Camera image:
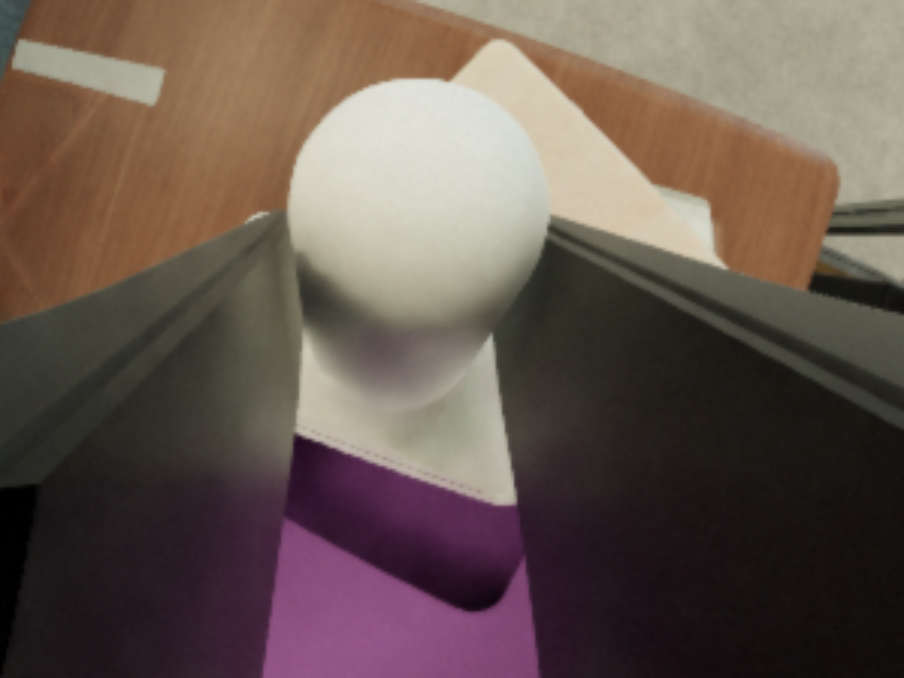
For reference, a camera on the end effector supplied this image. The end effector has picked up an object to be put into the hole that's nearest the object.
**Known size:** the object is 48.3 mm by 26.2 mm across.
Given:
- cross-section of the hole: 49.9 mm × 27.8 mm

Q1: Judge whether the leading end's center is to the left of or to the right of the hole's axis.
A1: Right
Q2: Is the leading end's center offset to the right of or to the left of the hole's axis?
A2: Right
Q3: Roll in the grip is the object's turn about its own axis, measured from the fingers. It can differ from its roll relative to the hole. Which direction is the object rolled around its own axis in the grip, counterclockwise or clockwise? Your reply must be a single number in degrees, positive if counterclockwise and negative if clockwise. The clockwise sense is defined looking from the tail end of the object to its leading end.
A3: -21
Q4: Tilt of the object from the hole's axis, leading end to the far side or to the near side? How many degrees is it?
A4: 12° to the far side
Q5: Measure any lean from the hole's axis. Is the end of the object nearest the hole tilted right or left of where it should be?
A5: left
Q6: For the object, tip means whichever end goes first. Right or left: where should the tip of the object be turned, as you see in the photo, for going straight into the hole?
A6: right
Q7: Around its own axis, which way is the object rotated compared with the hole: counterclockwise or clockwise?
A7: Counterclockwise
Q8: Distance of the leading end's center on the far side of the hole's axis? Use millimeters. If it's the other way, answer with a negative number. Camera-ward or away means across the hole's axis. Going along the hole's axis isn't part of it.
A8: 8.1
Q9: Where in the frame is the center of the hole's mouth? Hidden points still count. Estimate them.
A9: (378, 460)
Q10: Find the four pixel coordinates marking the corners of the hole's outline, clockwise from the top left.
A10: (286, 319), (577, 445), (488, 622), (192, 462)
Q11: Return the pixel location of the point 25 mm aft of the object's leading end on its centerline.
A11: (398, 298)
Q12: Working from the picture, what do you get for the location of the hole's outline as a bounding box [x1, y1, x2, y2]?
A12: [192, 319, 577, 622]
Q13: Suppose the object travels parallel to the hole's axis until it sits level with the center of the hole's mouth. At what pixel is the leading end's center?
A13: (395, 398)
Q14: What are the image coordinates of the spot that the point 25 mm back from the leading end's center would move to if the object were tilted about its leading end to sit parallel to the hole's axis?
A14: (350, 269)
